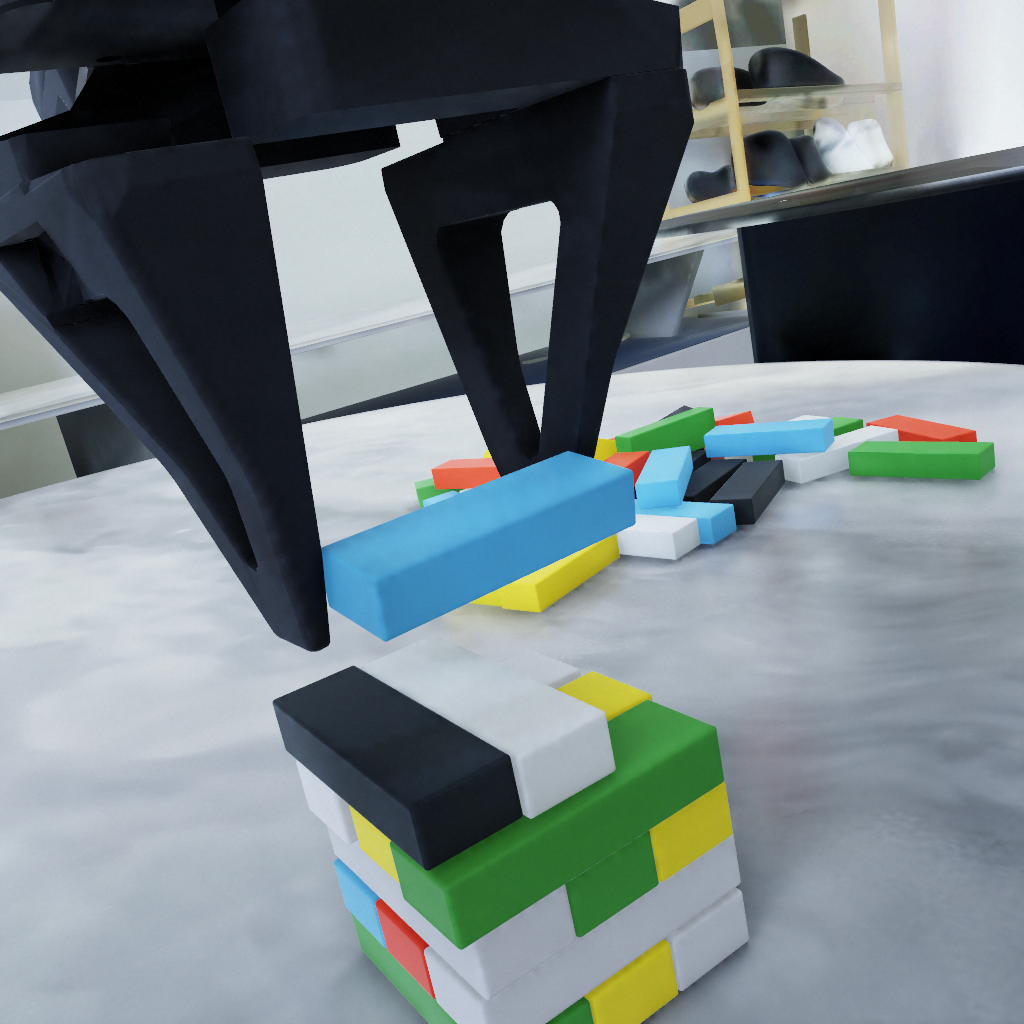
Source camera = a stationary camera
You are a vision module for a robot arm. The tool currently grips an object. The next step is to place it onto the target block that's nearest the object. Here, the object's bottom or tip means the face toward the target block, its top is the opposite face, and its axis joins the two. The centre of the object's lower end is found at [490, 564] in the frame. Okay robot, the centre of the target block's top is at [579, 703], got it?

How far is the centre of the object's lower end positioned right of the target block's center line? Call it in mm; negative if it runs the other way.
-9.9
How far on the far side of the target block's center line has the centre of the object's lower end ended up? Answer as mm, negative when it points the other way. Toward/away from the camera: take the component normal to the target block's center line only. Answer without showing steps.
-2.8
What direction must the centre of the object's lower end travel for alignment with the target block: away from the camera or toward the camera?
Away
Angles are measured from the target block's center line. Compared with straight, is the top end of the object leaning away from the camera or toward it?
Toward
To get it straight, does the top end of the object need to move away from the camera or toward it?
Away
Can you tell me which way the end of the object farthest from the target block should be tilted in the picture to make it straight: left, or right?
Left
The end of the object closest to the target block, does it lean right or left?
It leans left.
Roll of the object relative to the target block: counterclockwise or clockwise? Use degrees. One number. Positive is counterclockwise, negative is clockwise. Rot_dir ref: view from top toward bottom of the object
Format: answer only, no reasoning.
2.8
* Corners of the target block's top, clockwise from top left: [505, 713], [591, 668], [654, 692], [564, 742]
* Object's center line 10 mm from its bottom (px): [483, 507]
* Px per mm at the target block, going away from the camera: 2.7
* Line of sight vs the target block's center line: 63.0°
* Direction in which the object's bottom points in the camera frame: [0.10, 0.91, 0.39]
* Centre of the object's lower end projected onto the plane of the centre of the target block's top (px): [523, 722]
